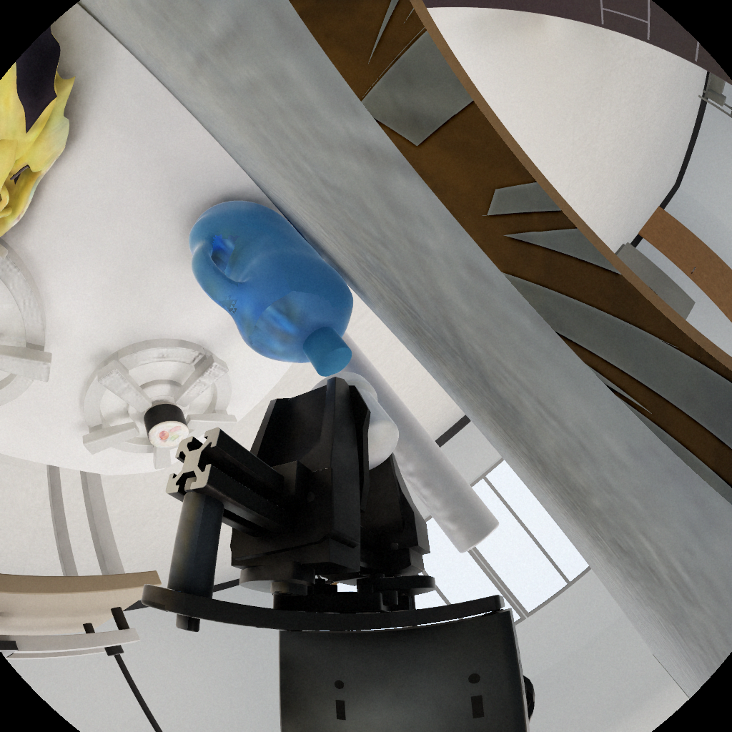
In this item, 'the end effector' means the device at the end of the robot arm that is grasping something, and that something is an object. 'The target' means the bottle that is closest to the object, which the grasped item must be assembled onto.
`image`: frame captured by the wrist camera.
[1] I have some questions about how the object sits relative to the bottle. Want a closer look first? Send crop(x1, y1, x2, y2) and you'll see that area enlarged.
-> crop(220, 330, 390, 500)
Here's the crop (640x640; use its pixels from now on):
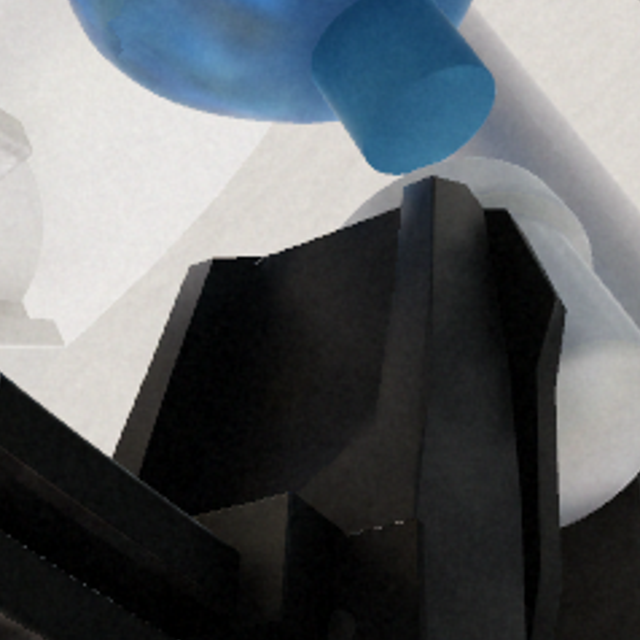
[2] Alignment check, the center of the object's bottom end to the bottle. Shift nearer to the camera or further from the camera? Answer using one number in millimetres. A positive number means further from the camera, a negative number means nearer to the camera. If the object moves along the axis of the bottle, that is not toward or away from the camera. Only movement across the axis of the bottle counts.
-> +5
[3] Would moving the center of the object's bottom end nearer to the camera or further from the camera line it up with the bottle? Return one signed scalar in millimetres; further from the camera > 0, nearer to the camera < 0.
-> +5
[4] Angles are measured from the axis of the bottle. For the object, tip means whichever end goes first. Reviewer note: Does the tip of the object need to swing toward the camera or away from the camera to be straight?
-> The tip needs to swing 20° toward the camera.
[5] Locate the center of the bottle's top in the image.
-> [433, 123]
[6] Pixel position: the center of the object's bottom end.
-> [440, 279]
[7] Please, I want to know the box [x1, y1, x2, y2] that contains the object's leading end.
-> [306, 154, 564, 390]
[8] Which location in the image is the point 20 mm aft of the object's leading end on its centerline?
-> [546, 420]
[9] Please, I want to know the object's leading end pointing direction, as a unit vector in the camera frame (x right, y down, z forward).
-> [-0.48, -0.46, 0.75]
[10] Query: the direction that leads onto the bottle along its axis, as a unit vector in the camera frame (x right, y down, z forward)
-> [-0.55, -0.69, 0.48]
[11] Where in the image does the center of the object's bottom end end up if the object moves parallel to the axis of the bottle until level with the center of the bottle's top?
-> [351, 147]
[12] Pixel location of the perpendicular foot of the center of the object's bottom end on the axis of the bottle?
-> [524, 248]
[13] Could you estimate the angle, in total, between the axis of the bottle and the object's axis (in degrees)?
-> 21 deg
